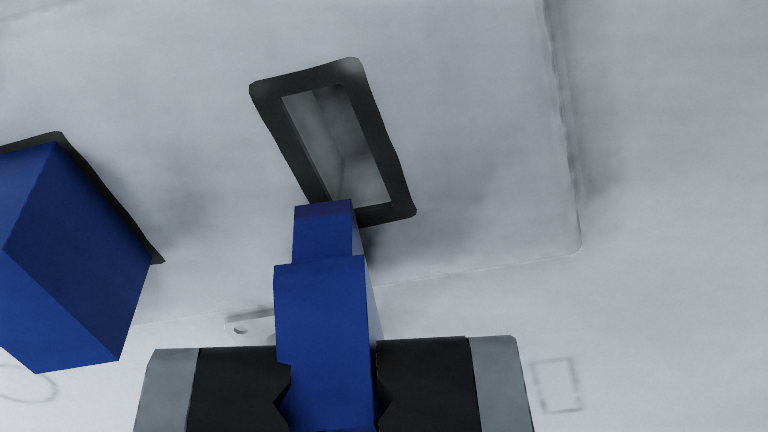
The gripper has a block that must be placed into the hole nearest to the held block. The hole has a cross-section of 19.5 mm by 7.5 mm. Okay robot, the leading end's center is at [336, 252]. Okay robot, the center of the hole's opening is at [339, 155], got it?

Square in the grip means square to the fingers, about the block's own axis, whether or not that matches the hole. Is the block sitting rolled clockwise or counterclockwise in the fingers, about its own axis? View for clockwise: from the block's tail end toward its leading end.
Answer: counterclockwise
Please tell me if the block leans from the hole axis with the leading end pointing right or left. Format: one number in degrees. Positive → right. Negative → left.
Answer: -4
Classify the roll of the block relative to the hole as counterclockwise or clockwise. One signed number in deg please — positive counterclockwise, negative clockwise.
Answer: -9
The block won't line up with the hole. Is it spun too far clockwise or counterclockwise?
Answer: It's spun 9° too far clockwise.
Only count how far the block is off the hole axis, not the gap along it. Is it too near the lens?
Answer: No
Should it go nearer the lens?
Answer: Yes
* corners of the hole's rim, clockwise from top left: [276, 97], [343, 82], [394, 206], [337, 217]
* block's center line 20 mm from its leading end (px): [336, 397]
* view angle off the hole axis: 43°
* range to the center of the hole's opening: 8.6 cm
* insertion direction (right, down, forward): [0.03, -0.73, 0.68]
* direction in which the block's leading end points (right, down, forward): [-0.04, -0.74, 0.67]
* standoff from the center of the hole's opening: 3.3 mm
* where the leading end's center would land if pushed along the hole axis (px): [338, 232]
